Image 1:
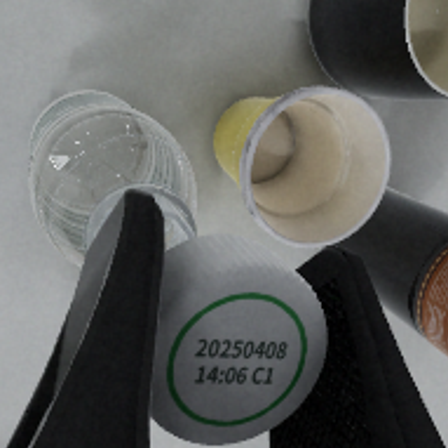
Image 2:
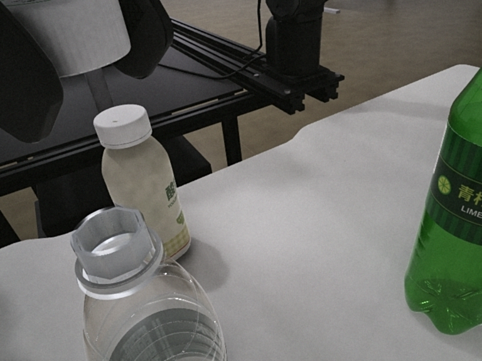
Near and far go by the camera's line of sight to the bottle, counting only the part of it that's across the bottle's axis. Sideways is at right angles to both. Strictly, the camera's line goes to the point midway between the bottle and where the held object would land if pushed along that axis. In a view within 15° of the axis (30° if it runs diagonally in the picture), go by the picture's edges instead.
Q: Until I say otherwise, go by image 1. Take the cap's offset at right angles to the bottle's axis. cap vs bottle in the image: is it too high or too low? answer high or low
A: high
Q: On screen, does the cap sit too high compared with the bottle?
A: Yes
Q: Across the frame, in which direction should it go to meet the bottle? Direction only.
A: right
